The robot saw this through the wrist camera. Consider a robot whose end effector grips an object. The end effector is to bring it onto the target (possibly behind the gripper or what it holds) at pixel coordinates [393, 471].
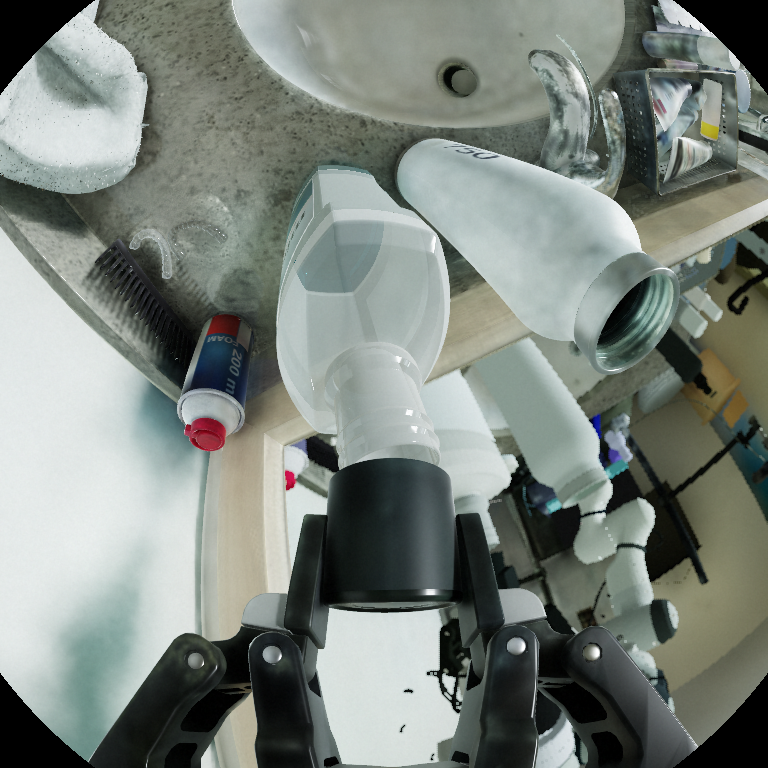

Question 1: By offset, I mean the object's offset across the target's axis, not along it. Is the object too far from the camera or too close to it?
Too far from the camera, by 1.8 mm.
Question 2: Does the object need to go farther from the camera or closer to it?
Closer to the camera, by 1.8 mm.
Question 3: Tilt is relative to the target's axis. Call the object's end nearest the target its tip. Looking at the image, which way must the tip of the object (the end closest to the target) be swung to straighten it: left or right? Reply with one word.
left
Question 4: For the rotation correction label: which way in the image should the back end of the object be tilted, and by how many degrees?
Right, 11°
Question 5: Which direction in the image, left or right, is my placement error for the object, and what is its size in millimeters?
Left, 2.4 mm
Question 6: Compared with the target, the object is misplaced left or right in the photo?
Left
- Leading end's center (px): (390, 487)
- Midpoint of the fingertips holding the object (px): (390, 529)
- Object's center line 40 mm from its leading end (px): (392, 605)
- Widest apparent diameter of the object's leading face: 122 px
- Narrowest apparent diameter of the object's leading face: 53 px
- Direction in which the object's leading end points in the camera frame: [-0.01, -0.72, 0.69]
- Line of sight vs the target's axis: 62 degrees
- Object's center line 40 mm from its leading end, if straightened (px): (418, 602)
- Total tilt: 11 degrees
